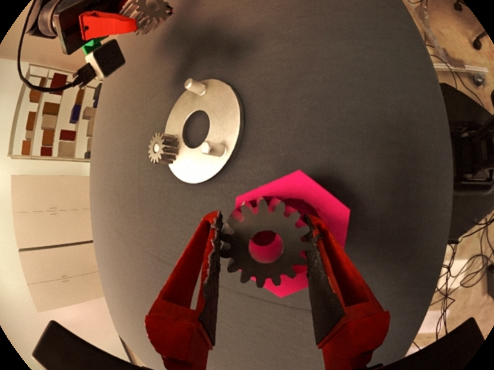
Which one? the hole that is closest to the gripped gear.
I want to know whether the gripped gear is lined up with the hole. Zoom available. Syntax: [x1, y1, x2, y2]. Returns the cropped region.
[120, 90, 370, 340]
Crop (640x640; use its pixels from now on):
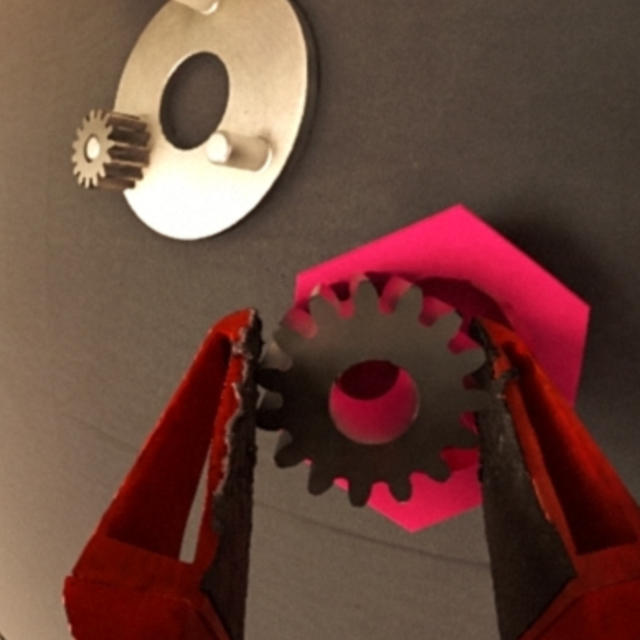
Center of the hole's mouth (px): [439, 379]
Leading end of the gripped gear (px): [365, 367]
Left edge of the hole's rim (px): [335, 380]
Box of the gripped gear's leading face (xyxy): [270, 272, 459, 453]
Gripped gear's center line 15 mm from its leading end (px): [370, 386]
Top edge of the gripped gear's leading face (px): [366, 272]
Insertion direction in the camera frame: [0.08, 0.05, 1.00]
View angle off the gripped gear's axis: 14 degrees
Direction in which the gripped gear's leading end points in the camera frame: [0.02, 0.01, 1.00]
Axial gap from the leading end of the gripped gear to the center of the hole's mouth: 1.8 mm
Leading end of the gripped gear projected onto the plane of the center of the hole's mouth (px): [365, 366]

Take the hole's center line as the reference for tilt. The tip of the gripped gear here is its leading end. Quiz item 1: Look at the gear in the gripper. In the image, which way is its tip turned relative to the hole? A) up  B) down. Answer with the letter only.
A

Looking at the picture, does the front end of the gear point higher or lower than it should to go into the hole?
higher

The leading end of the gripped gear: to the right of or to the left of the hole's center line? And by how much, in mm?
16.8 mm left

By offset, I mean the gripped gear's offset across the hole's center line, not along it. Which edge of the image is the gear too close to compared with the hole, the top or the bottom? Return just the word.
top

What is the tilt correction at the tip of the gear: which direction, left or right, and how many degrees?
Right, 3°

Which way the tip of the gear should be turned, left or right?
It should be turned to the right.
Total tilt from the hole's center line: 4 degrees
